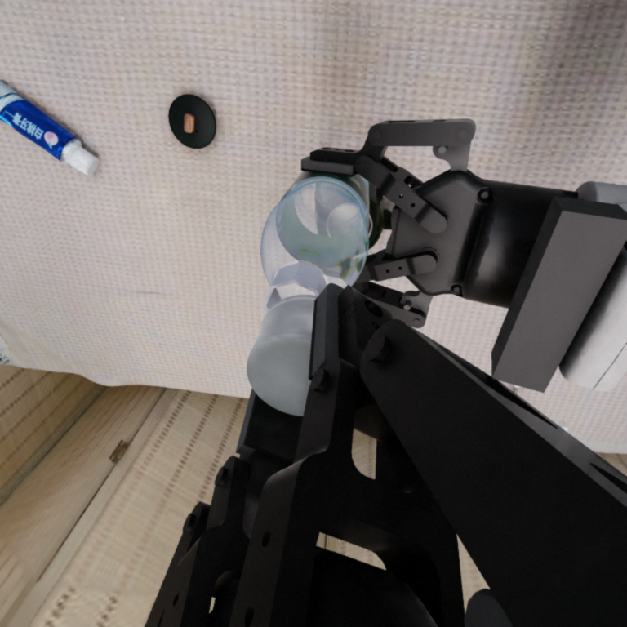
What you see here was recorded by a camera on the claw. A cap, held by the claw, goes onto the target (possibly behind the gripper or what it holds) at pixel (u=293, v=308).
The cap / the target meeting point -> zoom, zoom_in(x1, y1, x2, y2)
zoom_in(170, 180, 410, 420)
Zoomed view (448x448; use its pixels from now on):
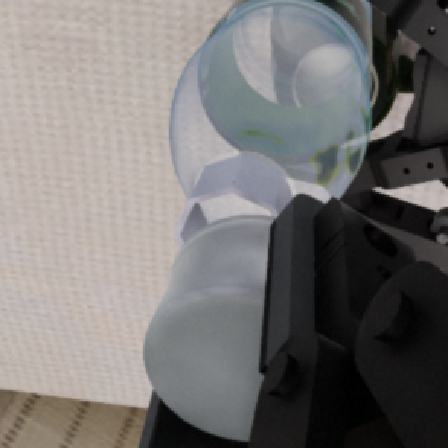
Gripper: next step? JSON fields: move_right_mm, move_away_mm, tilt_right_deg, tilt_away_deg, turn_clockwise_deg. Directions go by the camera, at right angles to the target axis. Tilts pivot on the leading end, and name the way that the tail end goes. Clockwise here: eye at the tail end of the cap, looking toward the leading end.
{"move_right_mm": -8.9, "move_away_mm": 10.9, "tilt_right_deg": 2, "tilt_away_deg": 0, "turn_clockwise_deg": 0}
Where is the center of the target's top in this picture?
(231, 239)
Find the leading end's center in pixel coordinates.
(261, 294)
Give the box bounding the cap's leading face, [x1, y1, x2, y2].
[171, 213, 354, 365]
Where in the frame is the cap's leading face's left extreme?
(172, 268)
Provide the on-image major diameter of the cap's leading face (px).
186 px
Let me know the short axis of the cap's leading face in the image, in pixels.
148 px
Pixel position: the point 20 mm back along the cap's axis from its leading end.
(240, 367)
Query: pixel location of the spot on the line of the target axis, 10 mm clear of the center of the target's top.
(223, 263)
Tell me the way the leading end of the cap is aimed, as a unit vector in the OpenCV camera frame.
[0.16, -0.53, 0.83]
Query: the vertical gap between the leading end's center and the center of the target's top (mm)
31.5 mm
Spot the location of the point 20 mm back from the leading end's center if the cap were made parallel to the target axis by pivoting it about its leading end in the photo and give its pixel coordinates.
(244, 368)
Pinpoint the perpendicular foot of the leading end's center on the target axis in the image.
(203, 325)
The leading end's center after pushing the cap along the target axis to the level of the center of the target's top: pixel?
(280, 210)
